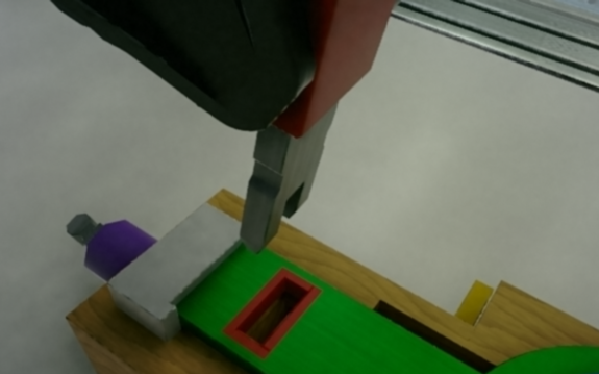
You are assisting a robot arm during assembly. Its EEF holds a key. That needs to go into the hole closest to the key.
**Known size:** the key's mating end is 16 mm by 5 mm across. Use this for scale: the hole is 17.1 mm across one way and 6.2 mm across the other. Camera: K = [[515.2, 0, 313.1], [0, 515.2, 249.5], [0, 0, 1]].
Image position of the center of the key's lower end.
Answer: (271, 229)

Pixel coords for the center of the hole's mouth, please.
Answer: (274, 310)

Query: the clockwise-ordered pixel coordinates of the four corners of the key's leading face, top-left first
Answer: (284, 203), (298, 211), (257, 258), (241, 248)

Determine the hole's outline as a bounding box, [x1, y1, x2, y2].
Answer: [238, 279, 307, 344]

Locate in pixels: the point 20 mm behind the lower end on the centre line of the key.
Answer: (291, 149)

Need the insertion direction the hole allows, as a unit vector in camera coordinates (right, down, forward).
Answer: [-0.06, 0.64, 0.76]

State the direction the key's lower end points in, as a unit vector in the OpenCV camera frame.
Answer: [-0.22, 0.59, 0.78]

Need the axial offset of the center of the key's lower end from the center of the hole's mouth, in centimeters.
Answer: 2.92

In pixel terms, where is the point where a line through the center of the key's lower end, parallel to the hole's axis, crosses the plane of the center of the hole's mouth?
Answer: (271, 315)

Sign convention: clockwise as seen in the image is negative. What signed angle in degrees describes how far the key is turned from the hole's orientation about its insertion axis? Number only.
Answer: 5

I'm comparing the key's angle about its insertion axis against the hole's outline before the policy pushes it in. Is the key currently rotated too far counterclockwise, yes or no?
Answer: Yes.

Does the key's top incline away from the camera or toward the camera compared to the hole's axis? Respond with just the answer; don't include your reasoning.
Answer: toward

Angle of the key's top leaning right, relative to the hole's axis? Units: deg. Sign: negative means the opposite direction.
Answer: 9

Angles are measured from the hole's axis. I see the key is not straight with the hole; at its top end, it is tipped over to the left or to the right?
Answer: It is tipped to the right.

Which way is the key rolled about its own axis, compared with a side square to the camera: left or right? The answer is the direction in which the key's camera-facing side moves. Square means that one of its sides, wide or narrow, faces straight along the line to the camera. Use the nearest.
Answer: left

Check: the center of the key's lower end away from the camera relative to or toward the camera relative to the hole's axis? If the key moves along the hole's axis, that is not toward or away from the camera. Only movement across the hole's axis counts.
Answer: toward

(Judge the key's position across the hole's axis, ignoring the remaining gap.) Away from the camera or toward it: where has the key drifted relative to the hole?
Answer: Toward it

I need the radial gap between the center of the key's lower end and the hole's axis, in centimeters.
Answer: 0.16
